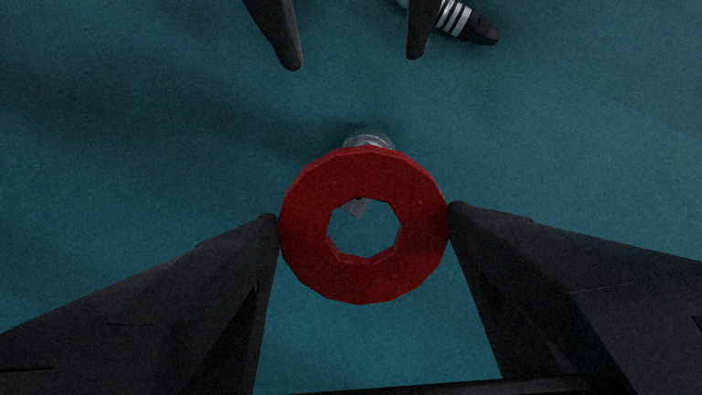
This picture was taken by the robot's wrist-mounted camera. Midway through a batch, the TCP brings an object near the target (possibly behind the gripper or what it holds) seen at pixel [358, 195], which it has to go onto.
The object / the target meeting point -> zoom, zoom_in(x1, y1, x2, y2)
zoom_in(200, 70, 490, 360)
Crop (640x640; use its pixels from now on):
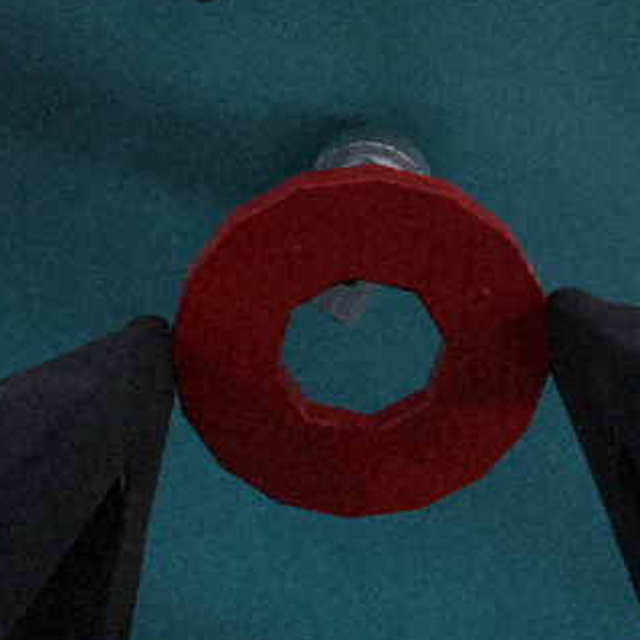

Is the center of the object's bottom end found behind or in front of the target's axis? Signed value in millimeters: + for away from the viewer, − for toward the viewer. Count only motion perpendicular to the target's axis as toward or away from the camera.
-3

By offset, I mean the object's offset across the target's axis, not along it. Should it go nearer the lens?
No

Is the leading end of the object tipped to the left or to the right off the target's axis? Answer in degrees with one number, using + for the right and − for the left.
-7

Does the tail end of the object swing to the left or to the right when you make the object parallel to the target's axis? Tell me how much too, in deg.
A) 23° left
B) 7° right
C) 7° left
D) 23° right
C

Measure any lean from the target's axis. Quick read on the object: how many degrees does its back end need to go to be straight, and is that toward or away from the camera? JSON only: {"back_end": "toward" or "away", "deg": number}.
{"back_end": "toward", "deg": 5}

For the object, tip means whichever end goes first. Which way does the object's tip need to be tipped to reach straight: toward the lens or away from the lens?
Away from the lens, by 5°.

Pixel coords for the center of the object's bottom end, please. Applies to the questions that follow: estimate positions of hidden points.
[359, 339]

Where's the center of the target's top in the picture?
[349, 276]

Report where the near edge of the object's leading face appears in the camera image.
[400, 165]

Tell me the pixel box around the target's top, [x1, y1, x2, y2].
[301, 222, 397, 328]

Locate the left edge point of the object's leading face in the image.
[173, 309]

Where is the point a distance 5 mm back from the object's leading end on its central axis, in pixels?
[361, 358]

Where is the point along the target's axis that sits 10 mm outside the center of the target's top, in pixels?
[343, 298]

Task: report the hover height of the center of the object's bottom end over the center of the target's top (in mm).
33 mm

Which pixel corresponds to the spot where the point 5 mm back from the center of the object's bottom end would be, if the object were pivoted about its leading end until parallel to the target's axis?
[356, 353]

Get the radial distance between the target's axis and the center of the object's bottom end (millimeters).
4 mm
